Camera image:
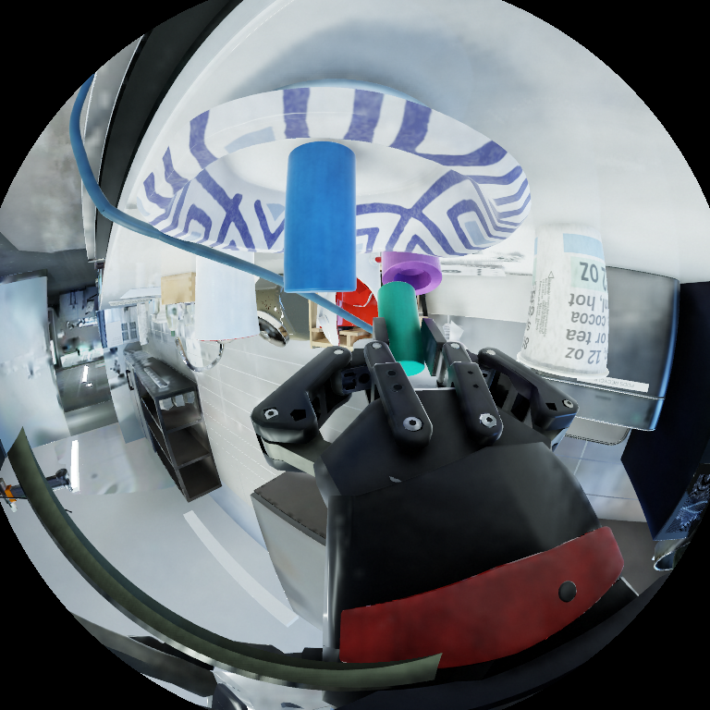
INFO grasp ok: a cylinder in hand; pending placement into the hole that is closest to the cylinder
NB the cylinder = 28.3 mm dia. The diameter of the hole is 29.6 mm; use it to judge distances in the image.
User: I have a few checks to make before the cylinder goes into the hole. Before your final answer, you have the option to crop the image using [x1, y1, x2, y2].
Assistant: [300, 220, 480, 400]
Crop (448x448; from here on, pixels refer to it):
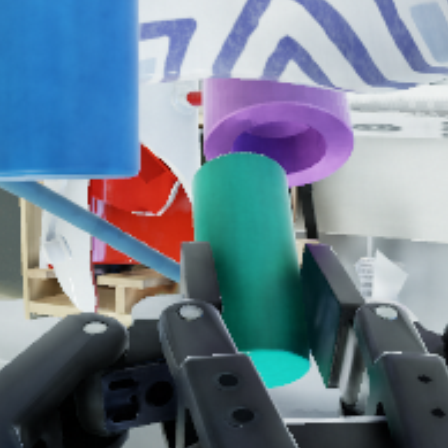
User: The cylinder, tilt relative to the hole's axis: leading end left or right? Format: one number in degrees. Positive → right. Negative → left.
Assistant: -3
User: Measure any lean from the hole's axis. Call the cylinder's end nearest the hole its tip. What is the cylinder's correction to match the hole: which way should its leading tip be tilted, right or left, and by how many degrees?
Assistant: Right, 3 degrees
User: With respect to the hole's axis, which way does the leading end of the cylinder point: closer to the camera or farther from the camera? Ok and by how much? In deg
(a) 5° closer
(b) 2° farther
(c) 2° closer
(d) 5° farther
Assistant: d
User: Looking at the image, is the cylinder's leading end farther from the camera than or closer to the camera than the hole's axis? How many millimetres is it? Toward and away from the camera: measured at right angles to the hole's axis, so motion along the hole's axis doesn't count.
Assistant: Closer, 3.7 mm
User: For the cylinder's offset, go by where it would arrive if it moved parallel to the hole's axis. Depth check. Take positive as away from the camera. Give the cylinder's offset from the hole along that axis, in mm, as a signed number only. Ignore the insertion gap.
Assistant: -3.7
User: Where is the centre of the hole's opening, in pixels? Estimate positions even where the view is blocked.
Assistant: [279, 149]
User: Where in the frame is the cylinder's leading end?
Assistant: [238, 181]
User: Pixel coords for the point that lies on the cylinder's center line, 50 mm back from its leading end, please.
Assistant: [253, 334]
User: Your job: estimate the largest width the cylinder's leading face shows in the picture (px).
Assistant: 95 px
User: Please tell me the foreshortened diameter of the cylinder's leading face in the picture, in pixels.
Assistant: 57 px
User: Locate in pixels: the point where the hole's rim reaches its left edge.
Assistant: [231, 151]
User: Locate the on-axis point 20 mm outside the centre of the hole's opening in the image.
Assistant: [283, 205]
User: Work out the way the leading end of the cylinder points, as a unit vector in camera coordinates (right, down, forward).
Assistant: [0.00, -0.91, 0.41]
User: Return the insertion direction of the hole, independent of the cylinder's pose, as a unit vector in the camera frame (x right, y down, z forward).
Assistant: [0.04, -0.95, 0.31]
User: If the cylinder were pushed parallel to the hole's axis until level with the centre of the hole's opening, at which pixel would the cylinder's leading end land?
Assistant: [237, 144]
